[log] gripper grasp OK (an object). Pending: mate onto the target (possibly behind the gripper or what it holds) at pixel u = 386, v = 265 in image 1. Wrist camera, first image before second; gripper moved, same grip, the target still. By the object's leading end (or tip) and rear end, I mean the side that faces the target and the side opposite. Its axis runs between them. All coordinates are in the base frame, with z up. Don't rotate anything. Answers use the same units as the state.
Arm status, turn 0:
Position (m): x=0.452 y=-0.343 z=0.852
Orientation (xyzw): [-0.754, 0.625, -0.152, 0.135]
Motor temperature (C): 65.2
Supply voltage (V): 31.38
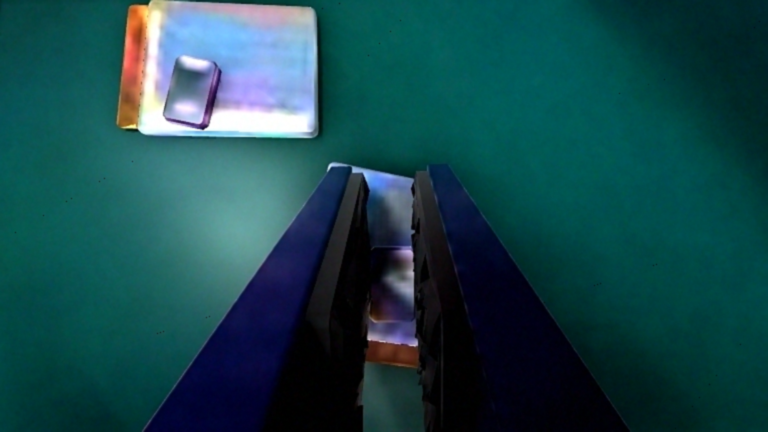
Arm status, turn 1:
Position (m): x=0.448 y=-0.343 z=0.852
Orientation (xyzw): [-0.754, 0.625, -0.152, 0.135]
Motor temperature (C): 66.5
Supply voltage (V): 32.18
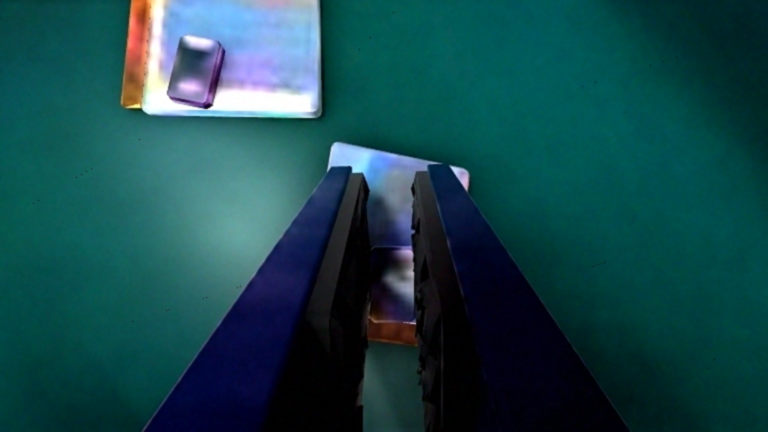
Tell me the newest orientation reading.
[-0.754, 0.625, -0.152, 0.135]

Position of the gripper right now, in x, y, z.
x=0.448 y=-0.343 z=0.852
